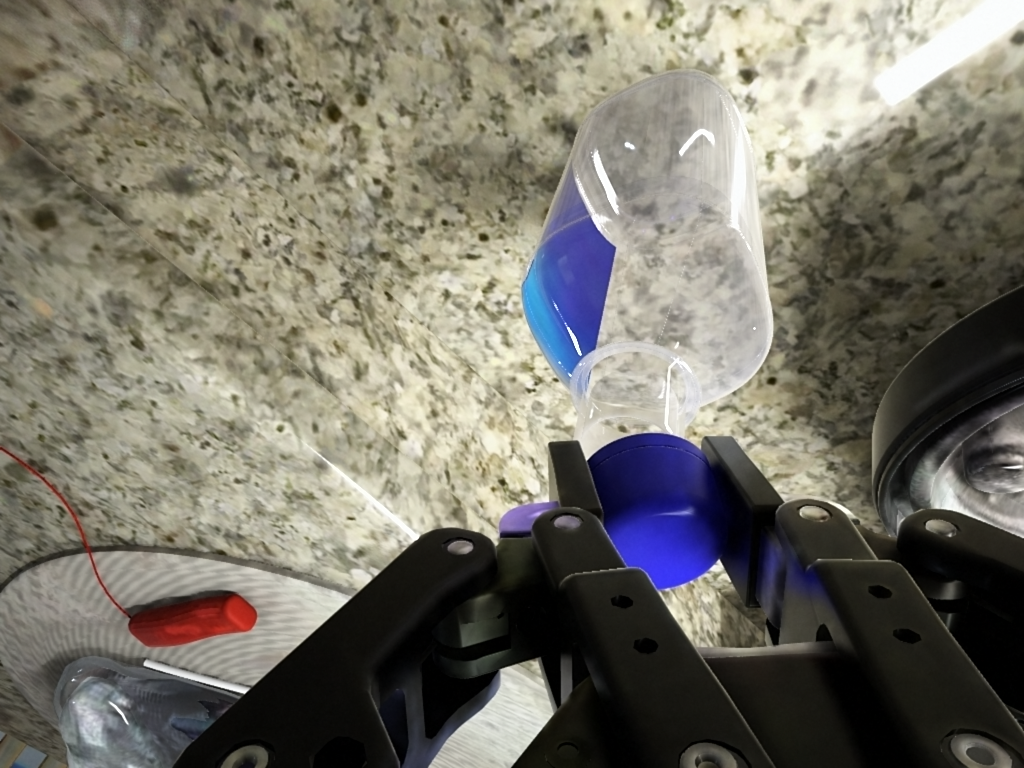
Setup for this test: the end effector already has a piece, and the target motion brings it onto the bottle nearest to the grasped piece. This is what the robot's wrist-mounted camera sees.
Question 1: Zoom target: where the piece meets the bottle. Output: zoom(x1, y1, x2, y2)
zoom(530, 360, 770, 600)
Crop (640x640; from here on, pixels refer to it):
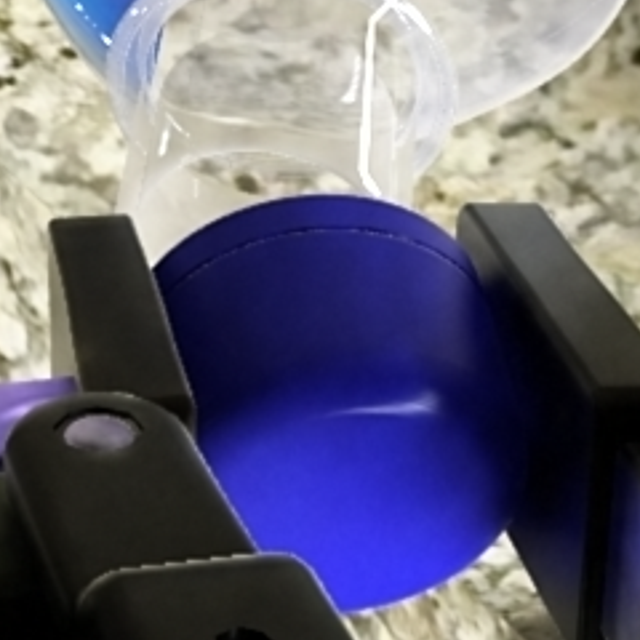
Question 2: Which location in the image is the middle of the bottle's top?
(258, 247)
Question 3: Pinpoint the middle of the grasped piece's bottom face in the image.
(301, 326)
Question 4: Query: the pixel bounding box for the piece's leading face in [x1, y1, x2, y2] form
[123, 191, 482, 446]
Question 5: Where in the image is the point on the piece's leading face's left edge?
(122, 332)
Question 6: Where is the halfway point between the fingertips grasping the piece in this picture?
(286, 318)
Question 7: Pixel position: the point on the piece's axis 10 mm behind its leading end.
(323, 416)
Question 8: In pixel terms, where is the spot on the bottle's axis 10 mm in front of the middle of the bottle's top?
(247, 332)
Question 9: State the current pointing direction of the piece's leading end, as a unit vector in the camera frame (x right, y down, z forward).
[-0.03, -0.61, 0.79]
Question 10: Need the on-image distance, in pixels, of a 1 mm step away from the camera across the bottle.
8.4
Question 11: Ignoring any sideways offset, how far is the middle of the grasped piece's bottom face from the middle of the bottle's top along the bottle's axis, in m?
0.006 m
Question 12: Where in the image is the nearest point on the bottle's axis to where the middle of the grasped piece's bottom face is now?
(251, 299)
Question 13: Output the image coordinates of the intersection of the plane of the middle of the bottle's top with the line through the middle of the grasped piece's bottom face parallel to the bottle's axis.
(306, 273)
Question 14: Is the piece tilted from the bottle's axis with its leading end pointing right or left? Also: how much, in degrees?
14 degrees left
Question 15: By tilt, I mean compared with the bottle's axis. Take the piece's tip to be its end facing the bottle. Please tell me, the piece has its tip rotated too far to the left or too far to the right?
Too far to the left.
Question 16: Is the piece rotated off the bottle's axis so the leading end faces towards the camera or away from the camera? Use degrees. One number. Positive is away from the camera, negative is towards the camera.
2
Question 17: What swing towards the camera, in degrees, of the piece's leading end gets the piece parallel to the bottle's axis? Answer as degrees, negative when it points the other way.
2
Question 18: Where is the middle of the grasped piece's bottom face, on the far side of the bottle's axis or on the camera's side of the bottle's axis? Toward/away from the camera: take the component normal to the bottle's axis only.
far side
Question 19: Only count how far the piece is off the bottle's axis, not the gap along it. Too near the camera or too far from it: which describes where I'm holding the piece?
Too far from it.
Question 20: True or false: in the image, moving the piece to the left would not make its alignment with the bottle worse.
True
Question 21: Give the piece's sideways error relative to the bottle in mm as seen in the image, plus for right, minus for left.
+4 mm
